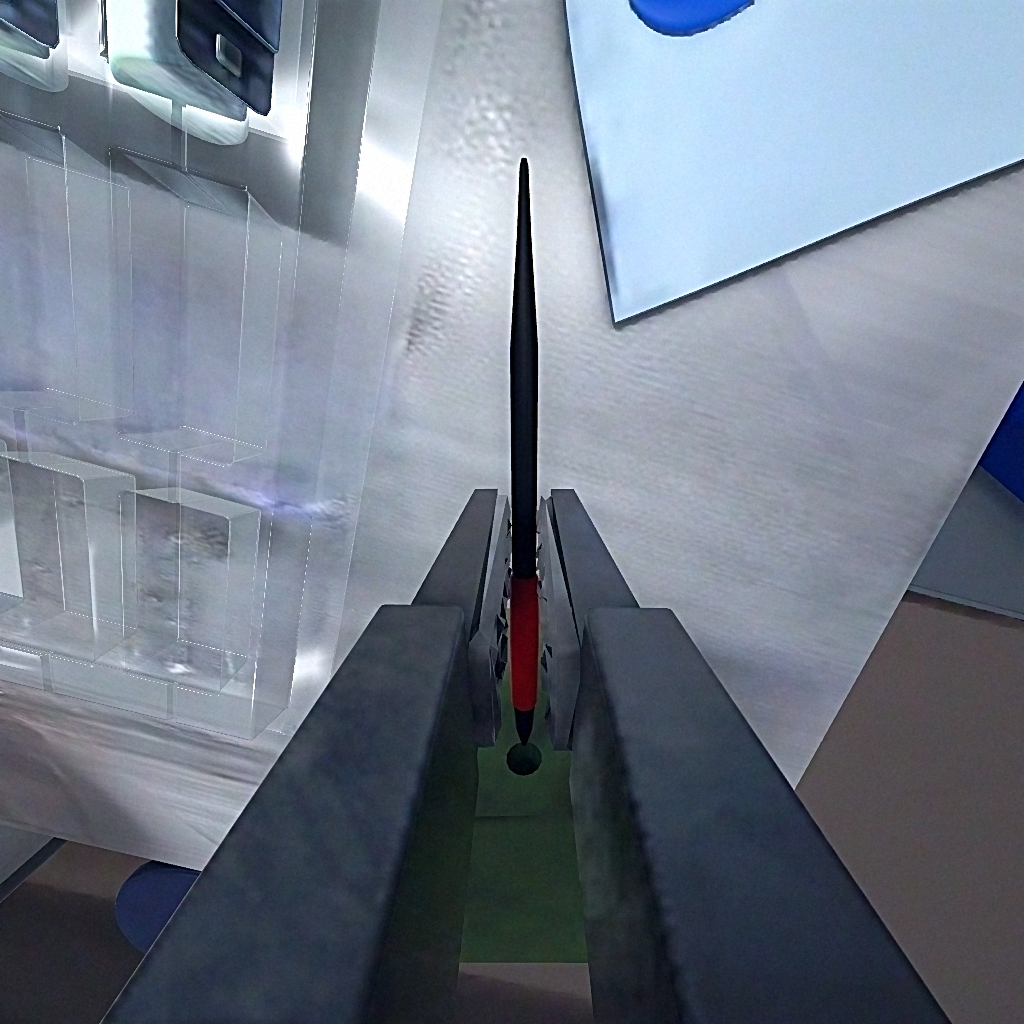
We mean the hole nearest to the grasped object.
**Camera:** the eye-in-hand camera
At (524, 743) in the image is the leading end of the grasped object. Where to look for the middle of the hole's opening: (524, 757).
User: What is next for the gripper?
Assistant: Swing the grasped object's tail end 4 degrees left, pivoting on its leading end. Shift the grasped object 2.2 mm toward the camera. Then slide it straight in.
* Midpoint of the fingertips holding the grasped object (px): (524, 527)
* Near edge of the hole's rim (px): (525, 775)
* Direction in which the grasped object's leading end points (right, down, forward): [0.01, 0.96, 0.26]
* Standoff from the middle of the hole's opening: 1.6 mm
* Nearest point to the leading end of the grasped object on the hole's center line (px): (523, 752)
